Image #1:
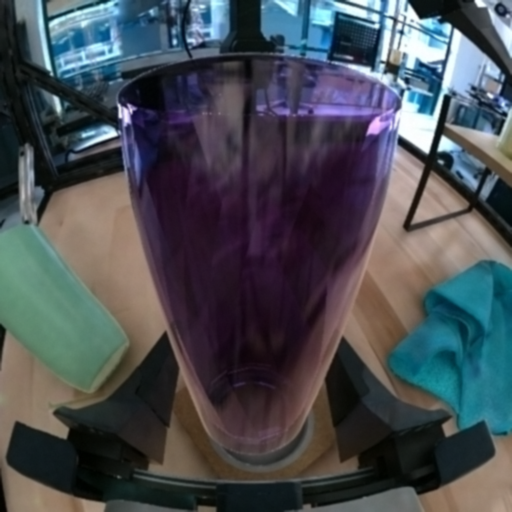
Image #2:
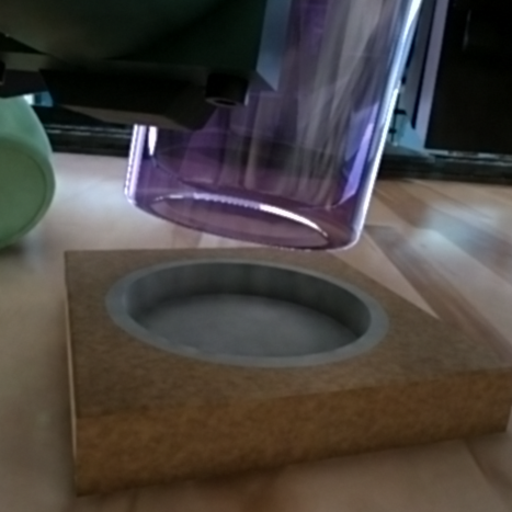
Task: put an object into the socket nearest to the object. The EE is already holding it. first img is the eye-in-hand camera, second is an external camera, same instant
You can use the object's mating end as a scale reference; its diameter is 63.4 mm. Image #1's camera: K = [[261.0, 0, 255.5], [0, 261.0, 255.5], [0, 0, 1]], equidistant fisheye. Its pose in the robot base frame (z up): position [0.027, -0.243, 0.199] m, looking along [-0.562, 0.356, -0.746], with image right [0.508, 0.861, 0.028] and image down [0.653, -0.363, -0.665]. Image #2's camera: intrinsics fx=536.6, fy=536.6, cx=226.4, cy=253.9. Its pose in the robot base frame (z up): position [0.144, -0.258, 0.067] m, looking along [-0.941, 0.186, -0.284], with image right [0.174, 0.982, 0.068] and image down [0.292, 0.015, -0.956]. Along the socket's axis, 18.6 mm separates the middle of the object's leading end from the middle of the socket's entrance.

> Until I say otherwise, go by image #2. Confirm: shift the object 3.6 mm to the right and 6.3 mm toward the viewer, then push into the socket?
Not yet. Tilt the object's tail end 7 deg to the left and 24 deg toward the viewer, pivoting on its leading end. Then make that move, and slide it straight in.
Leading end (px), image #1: (252, 410)
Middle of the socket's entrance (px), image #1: (260, 421)
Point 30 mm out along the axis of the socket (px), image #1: (262, 416)
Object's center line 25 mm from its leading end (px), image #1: (253, 386)
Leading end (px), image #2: (239, 224)
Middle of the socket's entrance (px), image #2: (246, 299)
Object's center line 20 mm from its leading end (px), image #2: (253, 152)
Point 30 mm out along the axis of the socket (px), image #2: (256, 186)
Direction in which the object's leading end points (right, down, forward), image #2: [-0.20, 0.97, -0.13]
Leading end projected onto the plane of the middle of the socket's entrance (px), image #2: (233, 290)
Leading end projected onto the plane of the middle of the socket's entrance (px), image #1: (252, 414)
